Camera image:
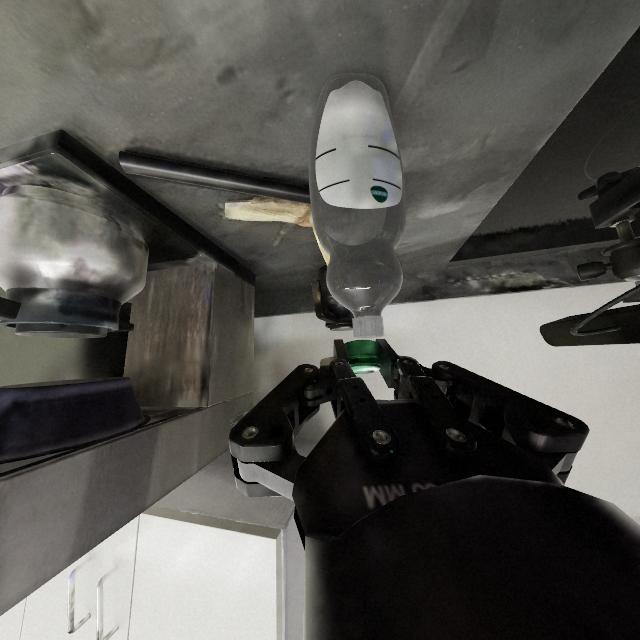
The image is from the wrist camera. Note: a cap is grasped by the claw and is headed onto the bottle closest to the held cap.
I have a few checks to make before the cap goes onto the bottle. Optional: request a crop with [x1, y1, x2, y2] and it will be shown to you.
[300, 300, 400, 400]
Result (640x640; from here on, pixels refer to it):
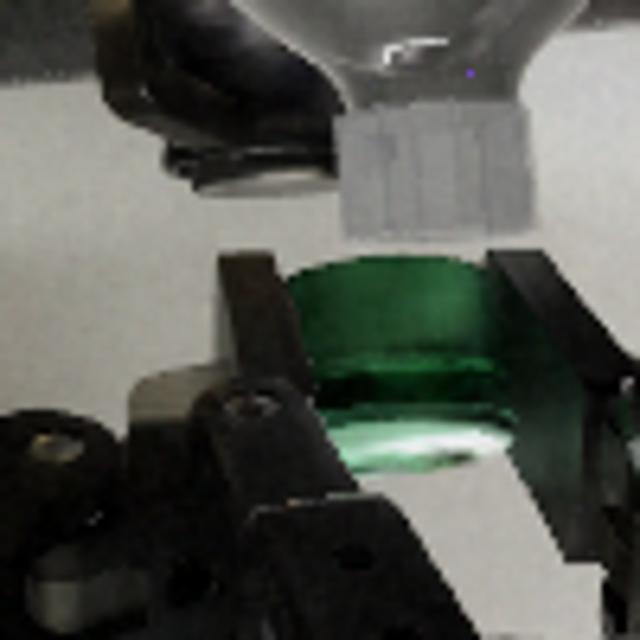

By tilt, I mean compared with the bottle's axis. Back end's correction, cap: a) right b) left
b

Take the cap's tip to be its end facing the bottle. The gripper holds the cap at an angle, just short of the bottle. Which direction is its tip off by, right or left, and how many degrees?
Left, 3 degrees

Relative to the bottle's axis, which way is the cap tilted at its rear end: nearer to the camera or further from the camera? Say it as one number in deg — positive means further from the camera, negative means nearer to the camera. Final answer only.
-17
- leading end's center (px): (375, 295)
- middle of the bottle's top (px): (442, 237)
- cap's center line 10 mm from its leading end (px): (384, 371)
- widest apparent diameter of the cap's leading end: 241 px
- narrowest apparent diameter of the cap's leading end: 79 px
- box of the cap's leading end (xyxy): [256, 251, 497, 333]
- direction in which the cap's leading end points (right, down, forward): [-0.03, -0.89, 0.45]
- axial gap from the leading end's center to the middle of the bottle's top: 0.0069 m
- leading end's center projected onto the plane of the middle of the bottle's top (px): (371, 242)
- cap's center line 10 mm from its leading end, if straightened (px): (381, 375)
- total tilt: 17°
